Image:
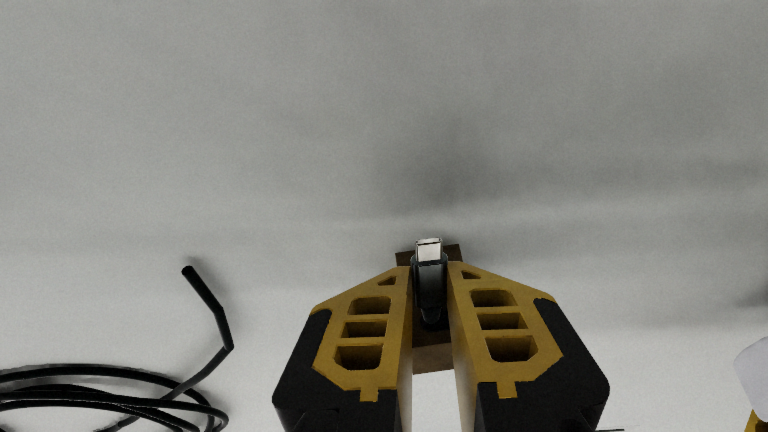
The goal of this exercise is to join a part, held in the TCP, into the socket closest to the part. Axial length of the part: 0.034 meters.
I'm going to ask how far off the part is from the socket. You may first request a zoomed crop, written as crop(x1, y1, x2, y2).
crop(380, 220, 520, 360)
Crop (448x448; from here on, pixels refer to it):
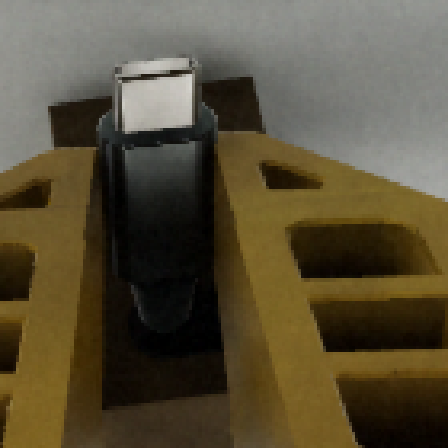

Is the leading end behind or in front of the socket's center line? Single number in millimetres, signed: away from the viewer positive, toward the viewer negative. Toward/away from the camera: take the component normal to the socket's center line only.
-0.6

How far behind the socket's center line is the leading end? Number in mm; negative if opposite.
-0.6

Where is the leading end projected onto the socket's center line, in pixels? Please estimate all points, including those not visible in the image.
(192, 309)

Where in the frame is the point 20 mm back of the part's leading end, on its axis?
(159, 177)

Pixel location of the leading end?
(164, 316)

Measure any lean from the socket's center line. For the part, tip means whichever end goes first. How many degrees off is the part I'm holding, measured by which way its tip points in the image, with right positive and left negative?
-2°

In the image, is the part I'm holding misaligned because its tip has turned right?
No

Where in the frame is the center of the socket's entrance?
(193, 320)

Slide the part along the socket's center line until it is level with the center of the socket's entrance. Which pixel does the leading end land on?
(165, 326)

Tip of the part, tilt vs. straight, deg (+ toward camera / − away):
16°
